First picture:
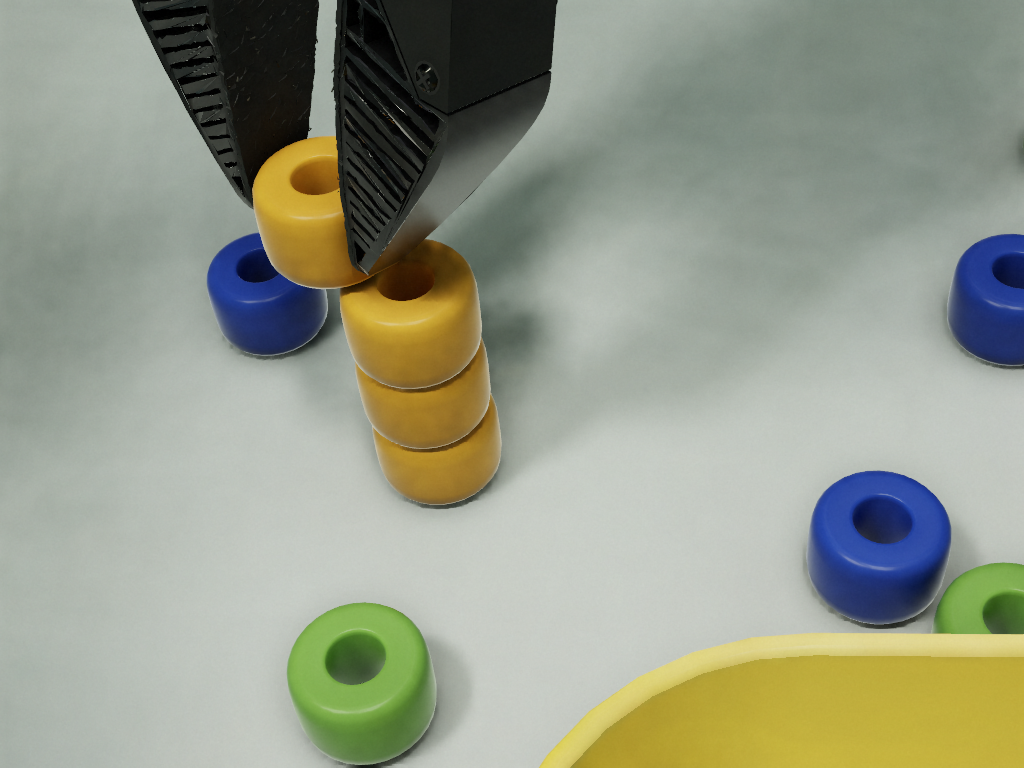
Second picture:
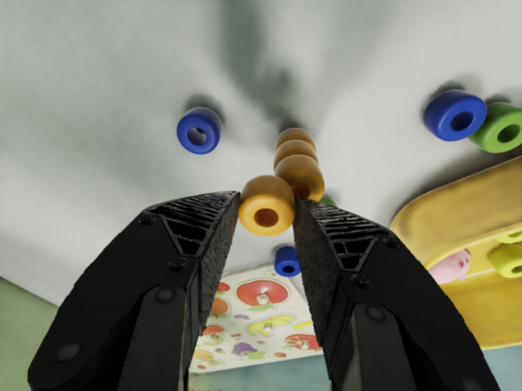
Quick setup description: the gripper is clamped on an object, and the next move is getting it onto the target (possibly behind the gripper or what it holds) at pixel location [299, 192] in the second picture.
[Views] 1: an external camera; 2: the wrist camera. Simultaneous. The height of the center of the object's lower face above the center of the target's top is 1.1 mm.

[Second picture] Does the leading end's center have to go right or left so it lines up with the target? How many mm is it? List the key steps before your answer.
Leading end at (267, 194), target at (299, 192)
Gap along the axis ≈ 1.1 mm
Pushed straight on, it lands at (267, 193)
Its miss has a component of 32.2 px left
Scale that way ≈ 1.87 px/mm
Offset = 32.2 / 1.87 = 17.2 mm
Answer: Right, 17.2 mm

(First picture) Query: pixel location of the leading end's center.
(335, 247)

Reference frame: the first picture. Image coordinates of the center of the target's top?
(405, 279)

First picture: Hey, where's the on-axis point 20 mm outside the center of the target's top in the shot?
(391, 203)

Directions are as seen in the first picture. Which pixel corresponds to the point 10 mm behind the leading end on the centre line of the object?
(327, 210)

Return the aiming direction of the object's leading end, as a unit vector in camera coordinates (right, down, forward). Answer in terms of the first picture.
[0.07, 0.68, 0.73]

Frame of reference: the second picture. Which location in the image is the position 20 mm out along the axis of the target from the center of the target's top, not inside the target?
(303, 217)

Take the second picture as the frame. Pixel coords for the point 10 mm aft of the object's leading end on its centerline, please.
(266, 206)

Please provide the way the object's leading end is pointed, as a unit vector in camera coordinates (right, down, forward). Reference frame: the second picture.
[0.05, -0.59, 0.81]

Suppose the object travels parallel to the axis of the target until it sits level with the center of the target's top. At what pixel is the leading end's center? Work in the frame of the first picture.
(336, 251)

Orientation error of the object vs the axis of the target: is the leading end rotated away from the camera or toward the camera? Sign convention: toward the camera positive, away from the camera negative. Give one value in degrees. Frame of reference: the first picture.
+1
